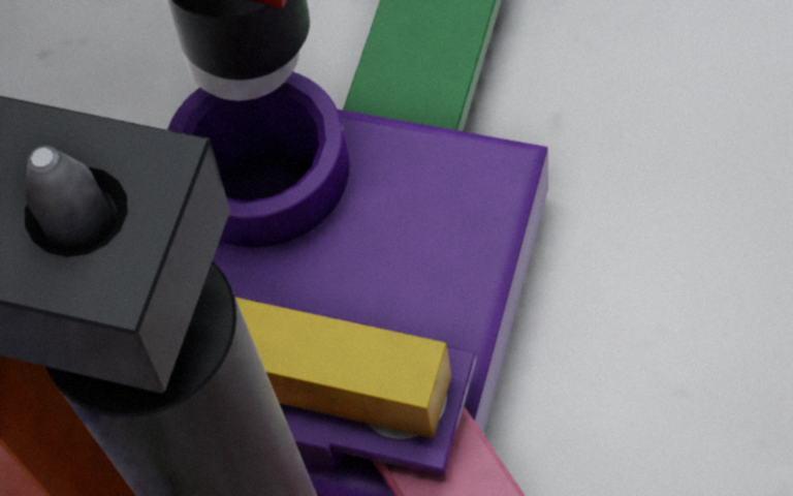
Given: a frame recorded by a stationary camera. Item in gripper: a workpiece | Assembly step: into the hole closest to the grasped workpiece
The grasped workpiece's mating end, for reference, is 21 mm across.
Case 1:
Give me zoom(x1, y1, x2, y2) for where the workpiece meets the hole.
zoom(100, 0, 410, 310)
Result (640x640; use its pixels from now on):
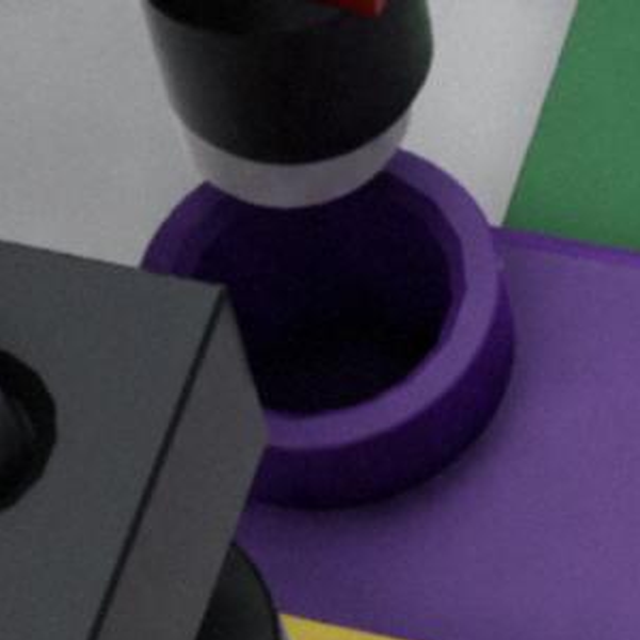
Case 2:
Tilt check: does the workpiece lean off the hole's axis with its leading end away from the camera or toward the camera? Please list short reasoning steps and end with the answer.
If it were straight, the workpiece would be seen about 38° from end-on
It's seen about 41° from end-on
Its upper end leans 41 - 38 = 3° away from the camera, so its leading end points toward the camera
So: toward
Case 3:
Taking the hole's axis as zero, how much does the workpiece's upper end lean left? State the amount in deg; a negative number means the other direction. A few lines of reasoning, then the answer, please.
Leading end at (298, 127)
10 mm back along its center line: (281, 53)
If it were straight, that would be at (277, 59)
The difference has a component of 5.5 px right
At about 11.45 px/mm, that's 5.5 / 11.45 = 0.5 mm
Its upper end leans asin(0.5 / 10) = 3° that way, so its leading end points left
So: -3
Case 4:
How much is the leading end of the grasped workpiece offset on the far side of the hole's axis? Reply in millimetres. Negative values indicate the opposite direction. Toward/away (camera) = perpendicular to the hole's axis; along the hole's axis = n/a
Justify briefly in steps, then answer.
Leading end at (298, 127), hole at (315, 288)
Gap along the axis ≈ 8.7 mm
Pushed straight in, it lands at (316, 183)
Its miss has a component of 100.6 px away from the camera
Scale that way ≈ 8.88 px/mm
Offset = 100.6 / 8.88 = 11.3 mm
So: +11.3
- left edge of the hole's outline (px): (173, 332)
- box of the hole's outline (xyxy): [171, 168, 458, 414]
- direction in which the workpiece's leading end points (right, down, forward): [0.07, 0.54, 0.84]
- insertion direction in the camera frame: [0.09, 0.49, 0.87]
